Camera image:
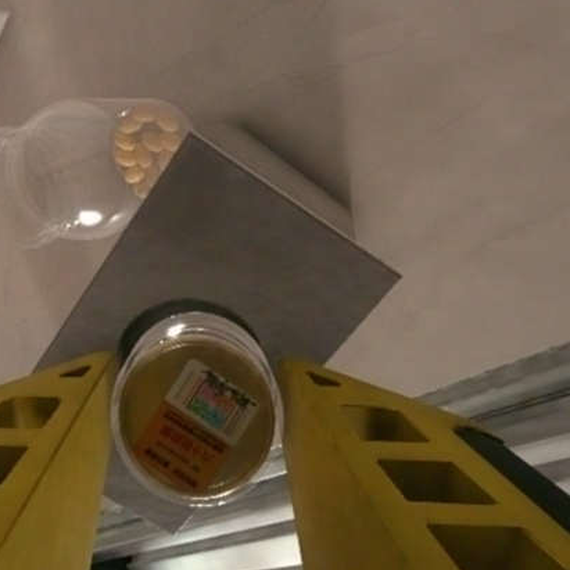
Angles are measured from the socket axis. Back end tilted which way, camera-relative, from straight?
Toward the camera.
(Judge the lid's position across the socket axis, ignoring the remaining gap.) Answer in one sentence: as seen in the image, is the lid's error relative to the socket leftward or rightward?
Its error is rightward.
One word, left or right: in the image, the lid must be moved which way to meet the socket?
left
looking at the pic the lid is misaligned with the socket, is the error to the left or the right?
to the right
